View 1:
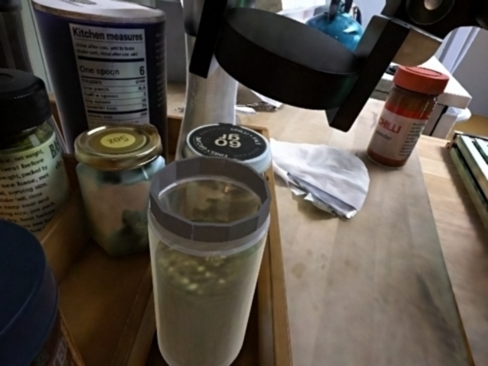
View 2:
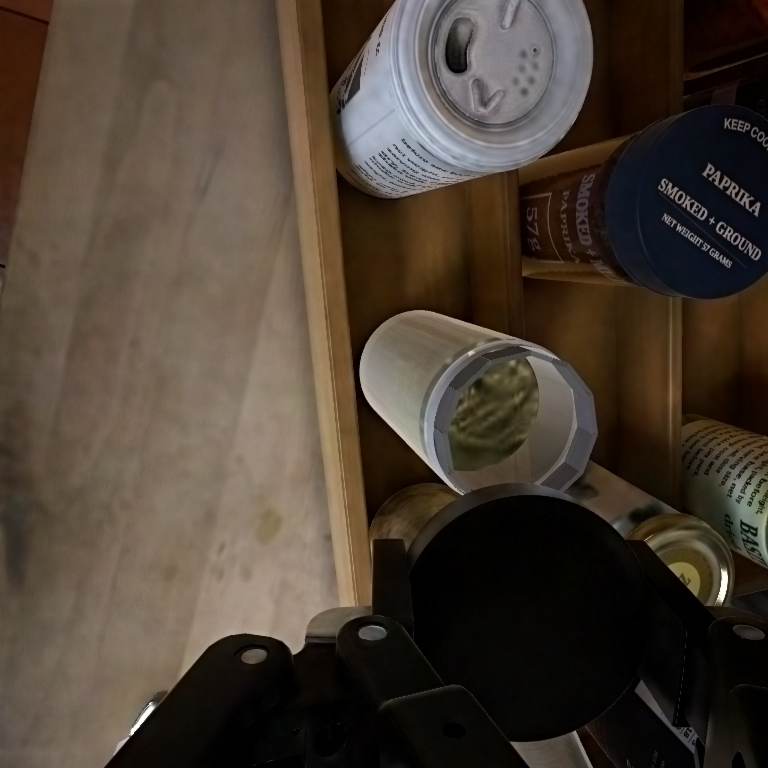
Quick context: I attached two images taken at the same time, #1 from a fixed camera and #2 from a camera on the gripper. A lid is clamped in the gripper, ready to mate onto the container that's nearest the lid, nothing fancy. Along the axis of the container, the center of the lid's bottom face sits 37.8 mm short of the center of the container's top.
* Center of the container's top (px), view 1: (212, 185)
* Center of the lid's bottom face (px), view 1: (281, 71)
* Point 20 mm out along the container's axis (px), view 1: (216, 136)
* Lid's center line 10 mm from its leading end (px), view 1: (292, 44)
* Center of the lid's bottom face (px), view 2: (512, 598)
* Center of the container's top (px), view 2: (522, 433)
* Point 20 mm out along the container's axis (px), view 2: (556, 455)
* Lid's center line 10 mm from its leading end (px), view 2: (524, 616)
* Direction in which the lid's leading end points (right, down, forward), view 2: [-0.04, -0.07, 1.00]
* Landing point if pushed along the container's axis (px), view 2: (455, 529)
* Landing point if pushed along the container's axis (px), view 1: (264, 160)

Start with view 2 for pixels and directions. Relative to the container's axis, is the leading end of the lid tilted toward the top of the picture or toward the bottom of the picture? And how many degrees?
Down, 8°

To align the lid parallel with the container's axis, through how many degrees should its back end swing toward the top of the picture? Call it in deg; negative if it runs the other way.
-8

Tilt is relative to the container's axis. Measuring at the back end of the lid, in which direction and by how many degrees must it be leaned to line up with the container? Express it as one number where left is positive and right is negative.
-11°

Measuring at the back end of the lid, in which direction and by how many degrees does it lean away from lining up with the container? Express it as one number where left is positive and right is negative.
+11°

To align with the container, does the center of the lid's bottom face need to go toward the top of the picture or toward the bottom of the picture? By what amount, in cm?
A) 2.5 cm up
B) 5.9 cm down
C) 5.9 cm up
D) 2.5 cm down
A

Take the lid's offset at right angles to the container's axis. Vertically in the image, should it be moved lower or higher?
Higher

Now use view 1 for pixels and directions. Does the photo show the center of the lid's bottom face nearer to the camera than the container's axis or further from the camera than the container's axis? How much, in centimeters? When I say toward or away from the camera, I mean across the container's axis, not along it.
Further, 2.4 cm
